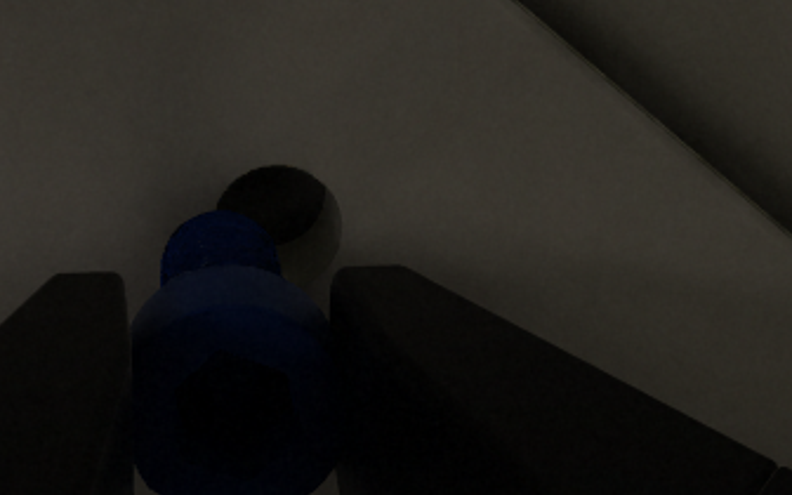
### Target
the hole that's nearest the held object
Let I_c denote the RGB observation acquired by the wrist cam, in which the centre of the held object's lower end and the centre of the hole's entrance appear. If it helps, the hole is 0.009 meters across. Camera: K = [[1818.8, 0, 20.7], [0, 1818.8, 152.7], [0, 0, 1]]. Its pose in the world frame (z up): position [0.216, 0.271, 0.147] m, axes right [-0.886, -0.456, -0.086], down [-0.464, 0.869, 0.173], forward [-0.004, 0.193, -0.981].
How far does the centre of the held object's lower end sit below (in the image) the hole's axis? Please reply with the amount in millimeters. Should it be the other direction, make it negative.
2.2
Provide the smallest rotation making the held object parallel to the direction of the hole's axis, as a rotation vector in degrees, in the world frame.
[3, 2, 0]
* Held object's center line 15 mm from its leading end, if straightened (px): x=224, y=319
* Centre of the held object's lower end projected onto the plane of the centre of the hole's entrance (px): x=219, y=257
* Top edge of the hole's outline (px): x=278, y=165
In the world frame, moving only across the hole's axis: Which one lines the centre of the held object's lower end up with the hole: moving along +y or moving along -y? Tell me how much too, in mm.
3.8 mm -y
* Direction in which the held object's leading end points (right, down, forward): [0.08, -0.24, 0.97]
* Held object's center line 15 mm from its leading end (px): x=226, y=335
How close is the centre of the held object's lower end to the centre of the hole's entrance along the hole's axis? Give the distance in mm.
Can't tell exactly when looking along the axis: probably 0 to 14 mm. A side view would help.
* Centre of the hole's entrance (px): x=277, y=228
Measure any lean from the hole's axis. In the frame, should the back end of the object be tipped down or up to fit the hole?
up
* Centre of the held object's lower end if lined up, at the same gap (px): x=278, y=234
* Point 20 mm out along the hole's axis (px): x=294, y=298
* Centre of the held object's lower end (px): x=219, y=263
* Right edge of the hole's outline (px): x=341, y=229
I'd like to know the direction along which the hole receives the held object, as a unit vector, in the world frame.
[0.00, 0.00, -1.00]
